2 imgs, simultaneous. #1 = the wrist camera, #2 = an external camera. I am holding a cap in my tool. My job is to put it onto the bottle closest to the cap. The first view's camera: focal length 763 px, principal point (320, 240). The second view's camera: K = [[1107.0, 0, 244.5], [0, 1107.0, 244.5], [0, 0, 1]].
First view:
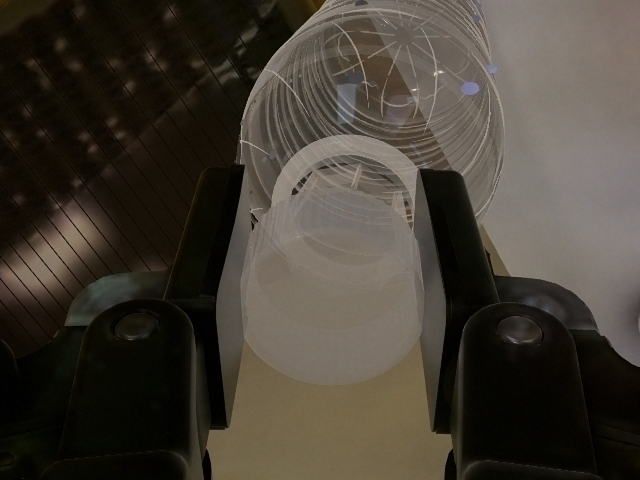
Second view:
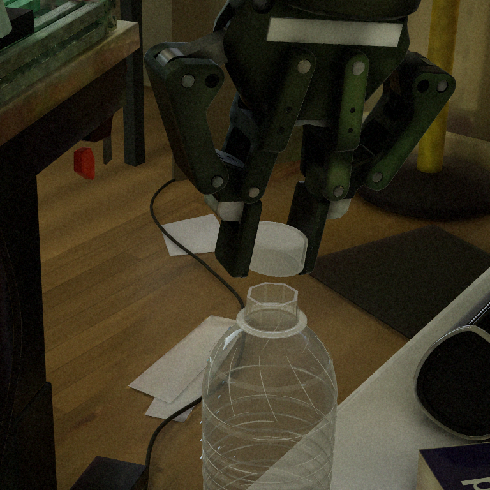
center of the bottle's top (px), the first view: (342, 242)
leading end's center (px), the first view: (332, 266)
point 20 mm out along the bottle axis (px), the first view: (325, 297)
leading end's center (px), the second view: (271, 261)
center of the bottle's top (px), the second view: (272, 294)
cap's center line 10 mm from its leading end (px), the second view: (274, 241)
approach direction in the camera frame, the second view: [-0.02, 0.90, 0.43]
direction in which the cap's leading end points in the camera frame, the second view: [-0.15, 0.89, 0.42]
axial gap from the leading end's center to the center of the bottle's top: 15 mm
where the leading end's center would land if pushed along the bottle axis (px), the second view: (270, 291)
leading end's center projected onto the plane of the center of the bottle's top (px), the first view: (344, 228)
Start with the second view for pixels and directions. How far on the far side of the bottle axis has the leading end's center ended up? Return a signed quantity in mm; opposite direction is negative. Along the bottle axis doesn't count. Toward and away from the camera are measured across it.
+3
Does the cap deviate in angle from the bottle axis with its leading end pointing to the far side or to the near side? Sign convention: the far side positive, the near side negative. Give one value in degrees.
0
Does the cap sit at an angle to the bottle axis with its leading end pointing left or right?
left
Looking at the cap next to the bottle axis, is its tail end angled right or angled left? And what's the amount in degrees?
right, 8°
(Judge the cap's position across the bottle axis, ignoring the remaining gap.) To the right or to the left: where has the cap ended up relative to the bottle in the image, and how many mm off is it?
To the left, 1 mm
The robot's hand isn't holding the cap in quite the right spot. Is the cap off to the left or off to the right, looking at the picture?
It's off to the left.
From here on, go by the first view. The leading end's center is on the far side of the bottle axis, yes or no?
no
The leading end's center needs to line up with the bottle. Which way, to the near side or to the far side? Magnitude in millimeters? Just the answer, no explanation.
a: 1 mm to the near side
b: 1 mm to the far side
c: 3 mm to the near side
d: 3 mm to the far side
d
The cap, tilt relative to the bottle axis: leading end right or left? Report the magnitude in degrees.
left, 8°
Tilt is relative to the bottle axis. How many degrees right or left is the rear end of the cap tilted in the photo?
8° right.
